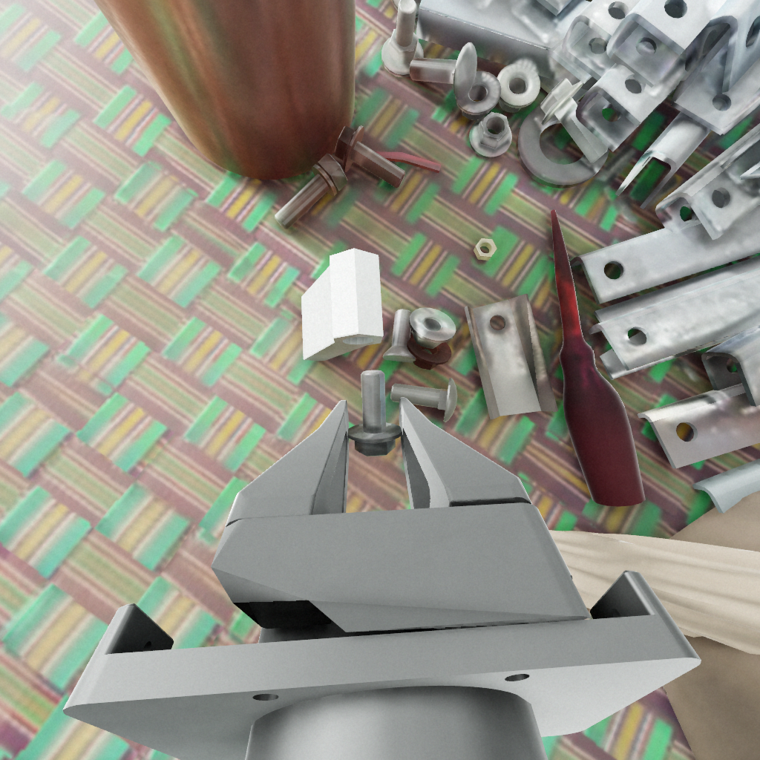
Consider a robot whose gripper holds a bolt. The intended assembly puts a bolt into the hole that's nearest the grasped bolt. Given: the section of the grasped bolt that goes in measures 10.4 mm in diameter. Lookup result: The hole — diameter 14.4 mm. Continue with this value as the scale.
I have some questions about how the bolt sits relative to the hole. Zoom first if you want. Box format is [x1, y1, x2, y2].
[300, 320, 460, 480]
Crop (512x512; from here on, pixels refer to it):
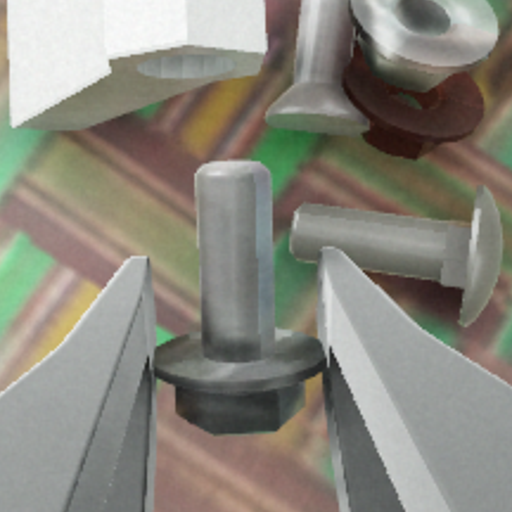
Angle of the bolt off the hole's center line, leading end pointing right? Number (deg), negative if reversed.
1
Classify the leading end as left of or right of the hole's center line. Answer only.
Right
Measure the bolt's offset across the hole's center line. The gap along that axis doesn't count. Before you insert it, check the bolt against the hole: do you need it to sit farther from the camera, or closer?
Farther
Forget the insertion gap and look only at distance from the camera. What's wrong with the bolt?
Too close to the camera.
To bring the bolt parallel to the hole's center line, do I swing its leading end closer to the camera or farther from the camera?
Farther
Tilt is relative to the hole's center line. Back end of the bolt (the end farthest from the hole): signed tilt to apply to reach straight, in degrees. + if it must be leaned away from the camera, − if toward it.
-15°
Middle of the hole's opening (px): (186, 67)
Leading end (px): (232, 164)
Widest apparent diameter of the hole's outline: 100 px
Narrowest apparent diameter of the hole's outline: 24 px
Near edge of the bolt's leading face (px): (233, 169)
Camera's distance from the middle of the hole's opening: 14.9 cm
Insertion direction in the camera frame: [-0.06, -0.99, 0.11]
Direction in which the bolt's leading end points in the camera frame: [-0.03, -0.99, -0.15]
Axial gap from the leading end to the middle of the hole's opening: 15 mm
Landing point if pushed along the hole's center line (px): (226, 56)
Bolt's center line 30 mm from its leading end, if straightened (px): (245, 387)
